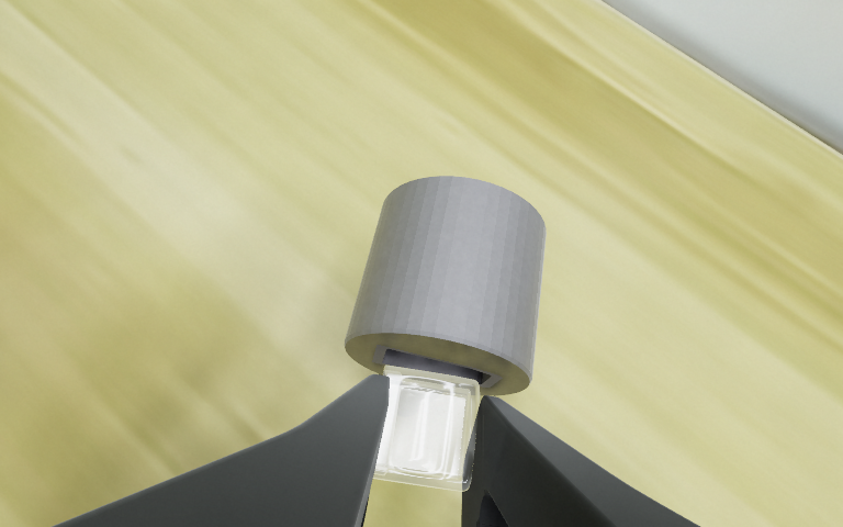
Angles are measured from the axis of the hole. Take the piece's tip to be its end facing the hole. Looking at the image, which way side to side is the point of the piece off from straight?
Left
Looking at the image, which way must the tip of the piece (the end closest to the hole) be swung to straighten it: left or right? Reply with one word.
right
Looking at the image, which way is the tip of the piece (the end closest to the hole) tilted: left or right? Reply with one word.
left
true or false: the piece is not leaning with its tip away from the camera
true
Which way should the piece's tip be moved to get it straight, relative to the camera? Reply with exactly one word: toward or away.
away
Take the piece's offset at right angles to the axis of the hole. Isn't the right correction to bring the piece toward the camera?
No
